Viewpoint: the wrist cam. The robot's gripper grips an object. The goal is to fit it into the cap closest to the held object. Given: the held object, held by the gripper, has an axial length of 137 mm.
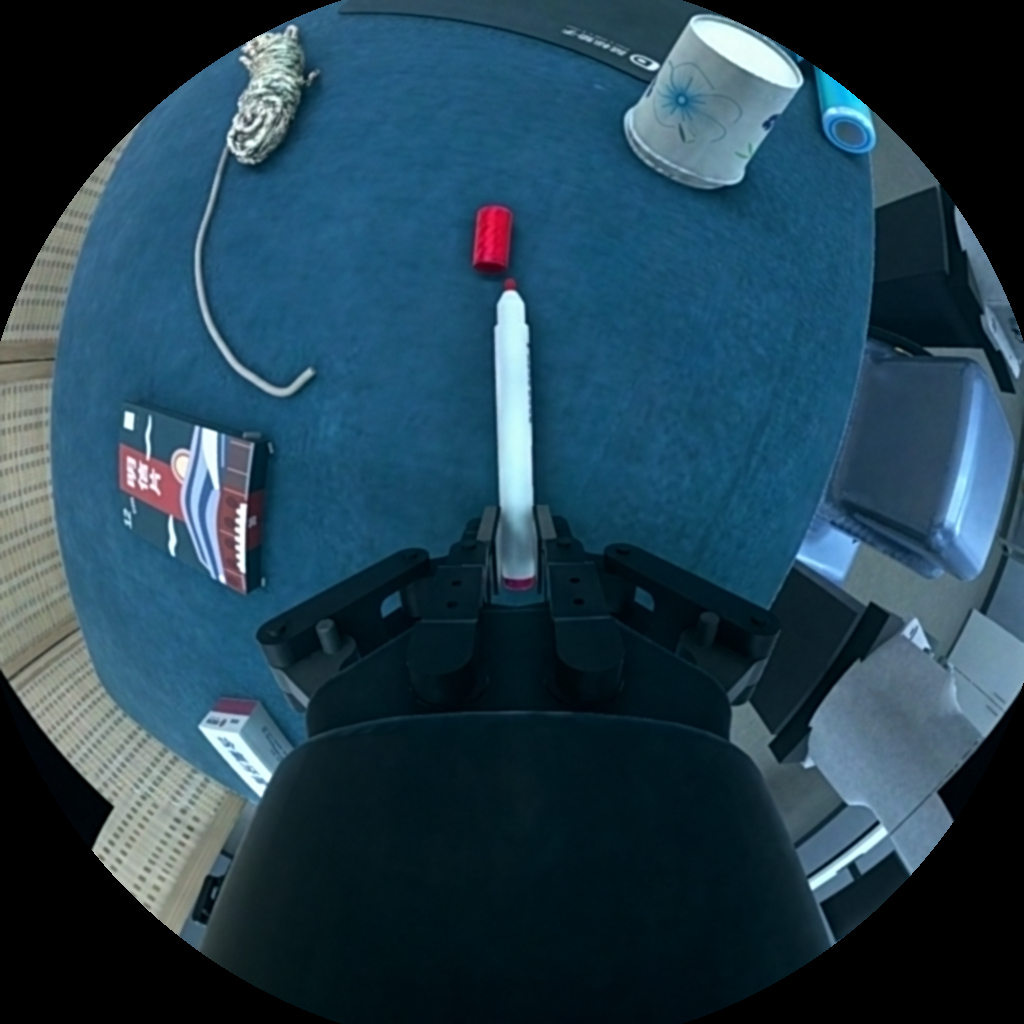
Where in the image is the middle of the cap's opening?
[490, 268]

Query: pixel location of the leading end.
[509, 279]

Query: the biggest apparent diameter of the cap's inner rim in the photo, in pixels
29

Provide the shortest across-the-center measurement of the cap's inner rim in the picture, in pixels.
10

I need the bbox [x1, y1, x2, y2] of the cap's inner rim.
[475, 263, 504, 273]

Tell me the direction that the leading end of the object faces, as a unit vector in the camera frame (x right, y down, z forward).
[-0.03, -0.99, -0.13]

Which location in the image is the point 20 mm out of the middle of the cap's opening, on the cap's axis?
[487, 307]

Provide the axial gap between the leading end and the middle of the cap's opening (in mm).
7.3

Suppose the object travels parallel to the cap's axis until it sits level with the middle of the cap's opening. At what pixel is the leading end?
[511, 265]

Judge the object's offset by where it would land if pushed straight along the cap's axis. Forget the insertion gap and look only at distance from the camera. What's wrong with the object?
Too close to the camera.

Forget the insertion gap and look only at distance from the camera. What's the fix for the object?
Move it away from the camera.

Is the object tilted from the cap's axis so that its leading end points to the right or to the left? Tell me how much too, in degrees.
5° left

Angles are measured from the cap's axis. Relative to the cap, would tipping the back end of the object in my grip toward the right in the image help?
No

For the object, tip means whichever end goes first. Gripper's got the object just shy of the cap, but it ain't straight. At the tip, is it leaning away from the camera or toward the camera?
Away

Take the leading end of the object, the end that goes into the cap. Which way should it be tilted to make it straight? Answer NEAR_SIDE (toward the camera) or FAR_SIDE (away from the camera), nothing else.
NEAR_SIDE
